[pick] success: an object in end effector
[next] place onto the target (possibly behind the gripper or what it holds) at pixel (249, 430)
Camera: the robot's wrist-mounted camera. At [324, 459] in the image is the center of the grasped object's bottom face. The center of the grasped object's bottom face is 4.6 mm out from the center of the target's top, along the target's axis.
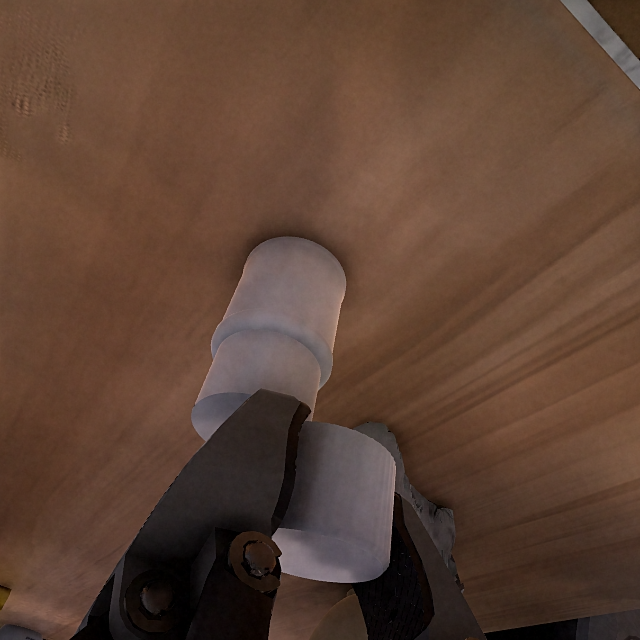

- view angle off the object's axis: 64°
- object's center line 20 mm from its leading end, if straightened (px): [312, 537]
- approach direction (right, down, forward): [0.15, -0.67, 0.72]

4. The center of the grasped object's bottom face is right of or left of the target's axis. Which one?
right

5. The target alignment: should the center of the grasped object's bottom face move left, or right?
left
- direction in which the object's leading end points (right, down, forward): [0.17, -0.72, 0.67]
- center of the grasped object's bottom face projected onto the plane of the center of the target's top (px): [326, 443]

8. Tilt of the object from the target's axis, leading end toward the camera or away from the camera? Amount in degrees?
toward, 4°
